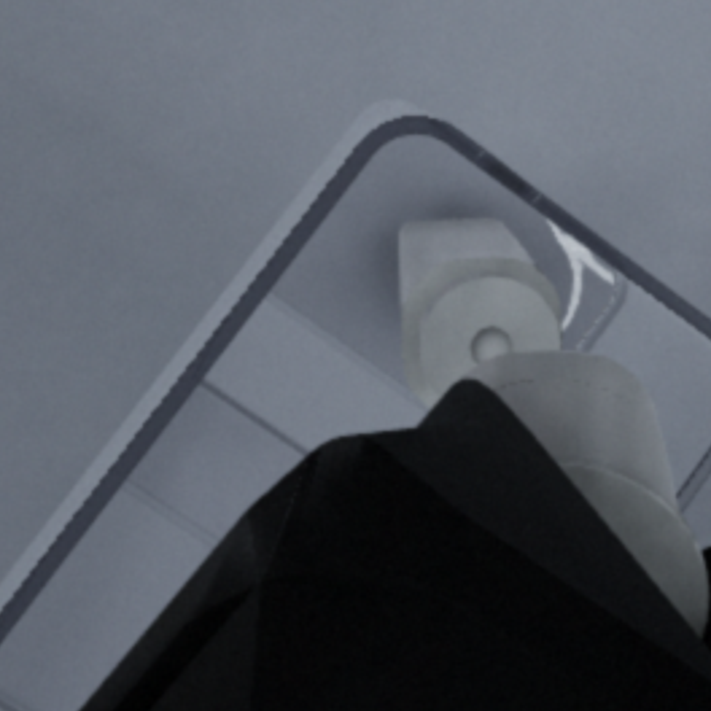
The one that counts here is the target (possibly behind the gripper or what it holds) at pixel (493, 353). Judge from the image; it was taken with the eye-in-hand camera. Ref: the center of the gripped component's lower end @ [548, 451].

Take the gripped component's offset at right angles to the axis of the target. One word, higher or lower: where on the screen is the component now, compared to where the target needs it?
lower
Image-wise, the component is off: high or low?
Low
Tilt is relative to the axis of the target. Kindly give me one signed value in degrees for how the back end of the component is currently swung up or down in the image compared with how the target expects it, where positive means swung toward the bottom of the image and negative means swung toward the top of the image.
+13°
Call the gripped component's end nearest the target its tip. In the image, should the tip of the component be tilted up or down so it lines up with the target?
down
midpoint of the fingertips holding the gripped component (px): [556, 517]
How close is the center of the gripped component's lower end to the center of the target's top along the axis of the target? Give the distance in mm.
Hard to tell when looking along the axis: probably 32 to 51 mm. A side view would help.
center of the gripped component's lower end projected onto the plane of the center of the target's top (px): [505, 364]
